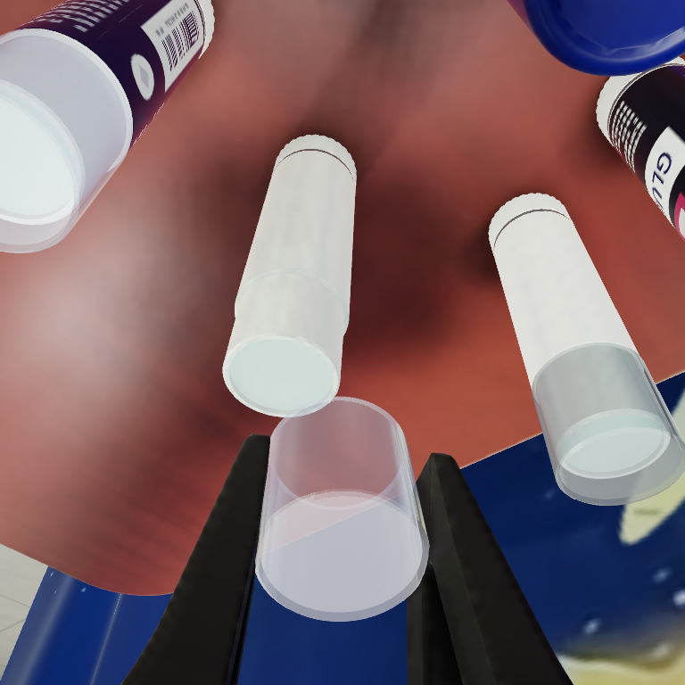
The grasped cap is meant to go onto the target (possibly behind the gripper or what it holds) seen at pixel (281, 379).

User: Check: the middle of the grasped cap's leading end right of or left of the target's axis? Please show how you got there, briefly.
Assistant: Leading end at (337, 456), target at (281, 379)
Gap along the axis ≈ 13.5 mm
Pushed straight on, it lands at (340, 400)
Its miss has a component of 61.6 px right
Scale that way ≈ 5.18 px/mm
Offset = 61.6 / 5.18 = 11.9 mm
So: right
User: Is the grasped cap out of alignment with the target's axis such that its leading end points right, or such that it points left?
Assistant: left
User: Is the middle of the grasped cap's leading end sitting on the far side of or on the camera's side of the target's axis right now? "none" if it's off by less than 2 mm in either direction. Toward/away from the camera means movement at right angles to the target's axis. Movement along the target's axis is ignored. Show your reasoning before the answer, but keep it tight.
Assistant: Leading end at (337, 456), target at (281, 379)
Gap along the axis ≈ 13.5 mm
Pushed straight on, it lands at (340, 400)
Its miss has a component of 15.4 px away from the camera
Scale that way ≈ 3.61 px/mm
Offset = 15.4 / 3.61 = 4.3 mm
So: far side
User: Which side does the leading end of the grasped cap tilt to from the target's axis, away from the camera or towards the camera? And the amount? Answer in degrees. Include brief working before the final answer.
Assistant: If it were straight, the grasped cap would be seen about 52° from end-on
It's seen about 36° from end-on
Its tail end leans 52 - 36 = 16° towards the camera, so its leading end points away from the camera
So: away, 16 degrees
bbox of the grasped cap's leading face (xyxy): [267, 395, 407, 510]
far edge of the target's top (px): (279, 418)
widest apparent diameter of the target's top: 117 px
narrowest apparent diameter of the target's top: 82 px
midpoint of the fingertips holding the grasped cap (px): (346, 460)
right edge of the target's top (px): (340, 385)
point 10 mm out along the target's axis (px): (274, 418)
